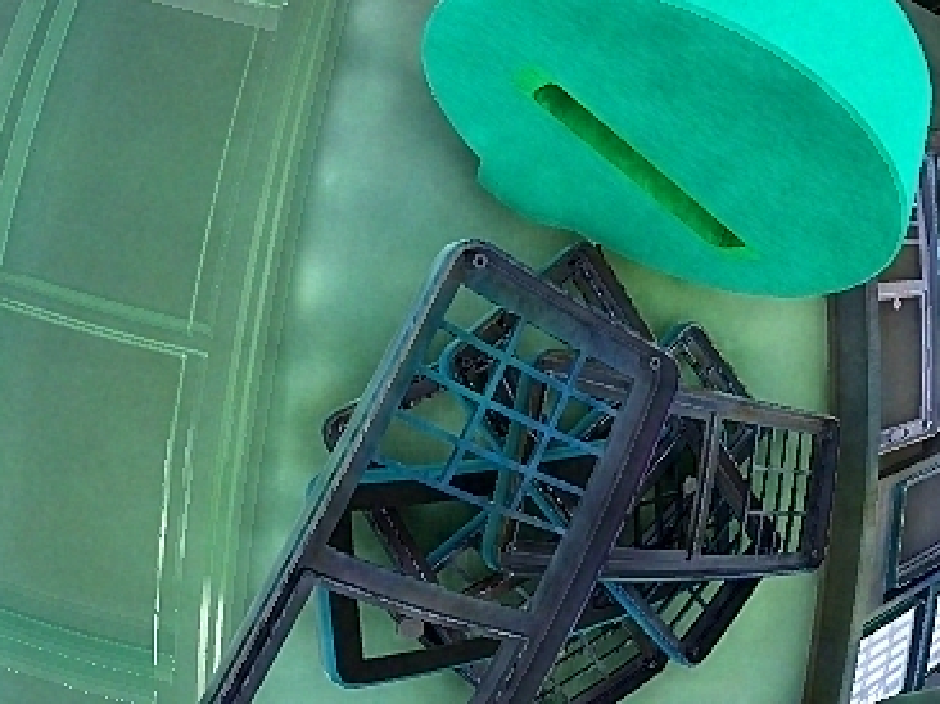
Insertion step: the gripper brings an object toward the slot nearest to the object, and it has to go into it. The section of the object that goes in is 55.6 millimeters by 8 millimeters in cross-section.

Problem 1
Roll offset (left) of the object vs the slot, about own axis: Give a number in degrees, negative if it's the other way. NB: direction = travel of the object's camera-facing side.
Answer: -1
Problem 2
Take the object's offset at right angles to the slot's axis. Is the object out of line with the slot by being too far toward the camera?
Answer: Yes
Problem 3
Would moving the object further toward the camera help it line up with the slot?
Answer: No
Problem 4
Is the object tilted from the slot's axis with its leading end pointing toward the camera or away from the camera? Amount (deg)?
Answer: away, 1°
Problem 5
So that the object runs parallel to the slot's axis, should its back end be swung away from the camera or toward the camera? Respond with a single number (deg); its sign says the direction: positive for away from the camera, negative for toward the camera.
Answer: +1
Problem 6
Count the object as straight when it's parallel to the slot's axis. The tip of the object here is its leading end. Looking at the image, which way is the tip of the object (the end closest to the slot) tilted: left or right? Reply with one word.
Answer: left
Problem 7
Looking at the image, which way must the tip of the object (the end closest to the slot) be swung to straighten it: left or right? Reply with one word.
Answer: right
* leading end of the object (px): (579, 302)
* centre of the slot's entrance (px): (644, 175)
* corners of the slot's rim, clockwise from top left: (527, 94), (553, 81), (748, 246), (715, 248)
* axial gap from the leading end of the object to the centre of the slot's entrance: 31.4 mm
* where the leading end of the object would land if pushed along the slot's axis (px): (648, 164)
